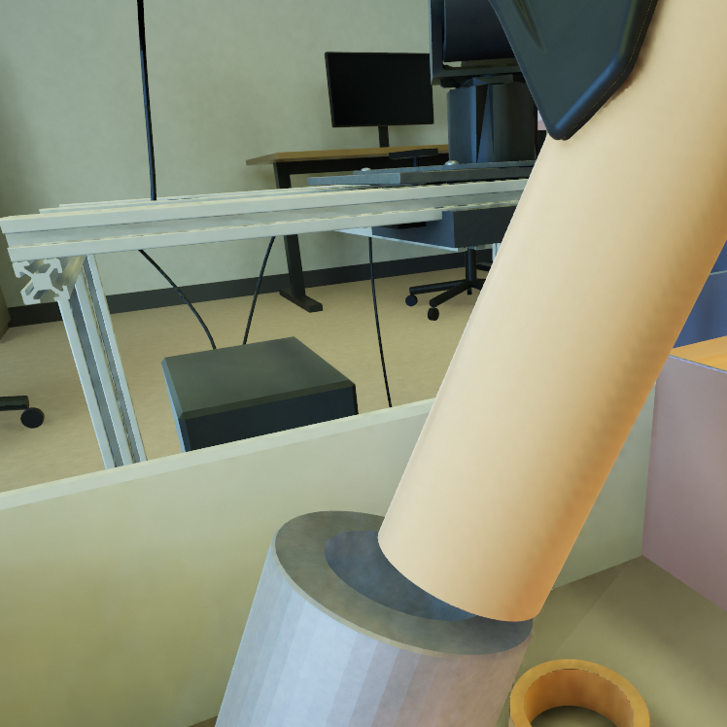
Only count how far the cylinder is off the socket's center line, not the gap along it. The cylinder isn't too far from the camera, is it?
No, it isn't.
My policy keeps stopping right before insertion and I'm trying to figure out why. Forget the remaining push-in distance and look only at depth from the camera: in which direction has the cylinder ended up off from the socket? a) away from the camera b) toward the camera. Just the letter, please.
b
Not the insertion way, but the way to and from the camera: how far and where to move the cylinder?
5.3 mm farther from the camera
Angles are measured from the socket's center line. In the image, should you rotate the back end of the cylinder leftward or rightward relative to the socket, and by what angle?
Leftward, 3.9°
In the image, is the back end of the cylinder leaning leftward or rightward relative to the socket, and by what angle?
Rightward, 3.9°
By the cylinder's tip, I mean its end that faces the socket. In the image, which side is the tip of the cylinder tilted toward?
Left
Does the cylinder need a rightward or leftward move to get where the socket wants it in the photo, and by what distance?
Leftward, 8.3 mm
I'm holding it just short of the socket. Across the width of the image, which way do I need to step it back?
To the left.
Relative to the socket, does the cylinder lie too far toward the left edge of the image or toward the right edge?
It lies too far toward the right edge.
